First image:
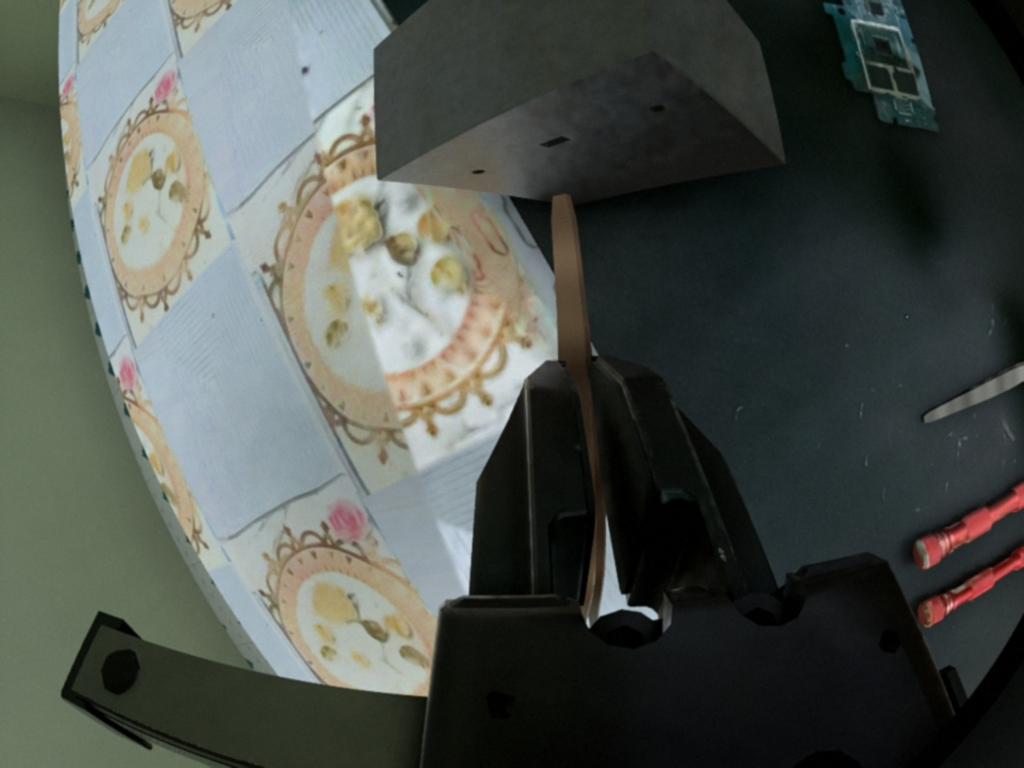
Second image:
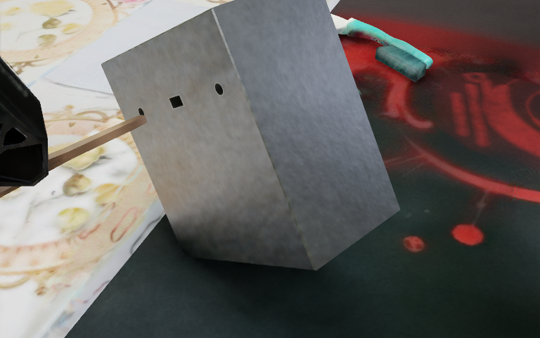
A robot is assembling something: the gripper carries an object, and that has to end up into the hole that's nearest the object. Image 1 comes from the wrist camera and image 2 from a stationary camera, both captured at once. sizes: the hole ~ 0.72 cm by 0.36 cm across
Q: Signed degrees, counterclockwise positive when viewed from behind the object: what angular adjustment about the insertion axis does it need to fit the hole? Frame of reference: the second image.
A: +9.9

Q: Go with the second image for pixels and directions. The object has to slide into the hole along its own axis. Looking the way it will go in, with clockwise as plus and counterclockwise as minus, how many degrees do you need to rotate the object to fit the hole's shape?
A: -9.9°

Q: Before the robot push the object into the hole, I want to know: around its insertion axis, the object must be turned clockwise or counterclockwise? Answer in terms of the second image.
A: Counterclockwise

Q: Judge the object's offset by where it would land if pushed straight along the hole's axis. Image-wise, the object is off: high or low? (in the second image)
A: Low

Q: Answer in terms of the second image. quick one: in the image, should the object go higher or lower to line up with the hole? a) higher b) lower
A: a
